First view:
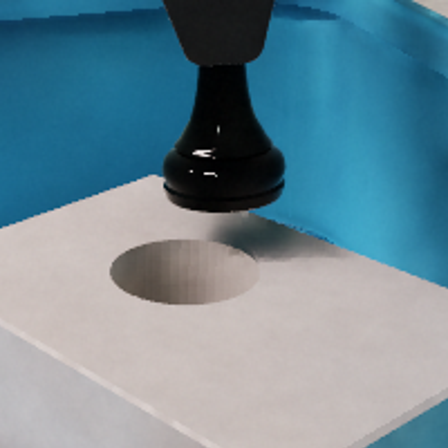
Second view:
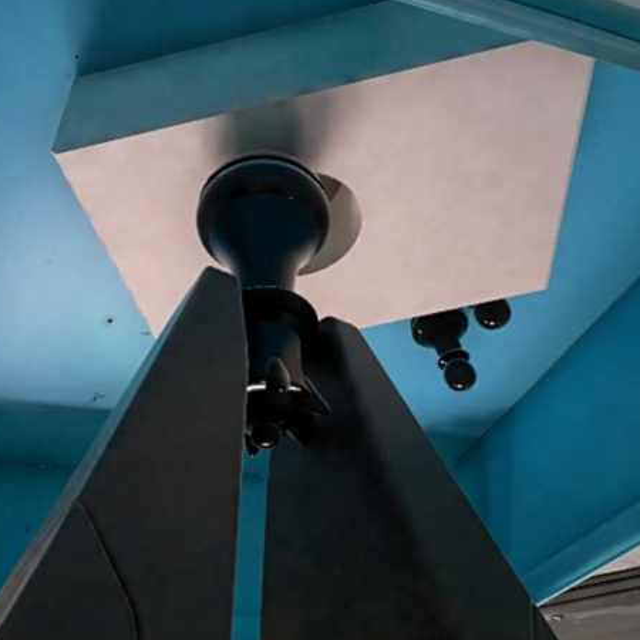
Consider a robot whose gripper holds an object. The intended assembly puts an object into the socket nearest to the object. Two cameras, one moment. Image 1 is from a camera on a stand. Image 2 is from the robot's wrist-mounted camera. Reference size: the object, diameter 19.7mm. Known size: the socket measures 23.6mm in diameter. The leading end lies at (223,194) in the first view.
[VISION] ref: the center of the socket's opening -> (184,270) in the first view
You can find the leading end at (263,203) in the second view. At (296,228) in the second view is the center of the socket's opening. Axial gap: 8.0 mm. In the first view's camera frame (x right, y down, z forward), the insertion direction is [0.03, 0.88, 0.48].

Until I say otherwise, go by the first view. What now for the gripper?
Tilt the object's back end 3° to the right and 4° nearer to the camera, pivoting on its leading end. Move the object 6 mm to the left and 12 mm nearer to the camera. Then push it straight in.
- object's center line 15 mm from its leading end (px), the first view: (222,103)
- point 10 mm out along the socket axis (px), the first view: (185,212)
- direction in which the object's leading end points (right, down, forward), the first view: [0.07, 0.91, 0.41]
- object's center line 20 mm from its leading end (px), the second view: (264,296)
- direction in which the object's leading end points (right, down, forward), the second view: [-0.02, -0.70, 0.71]
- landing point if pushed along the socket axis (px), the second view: (258,174)
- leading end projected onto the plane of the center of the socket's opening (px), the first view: (222,239)
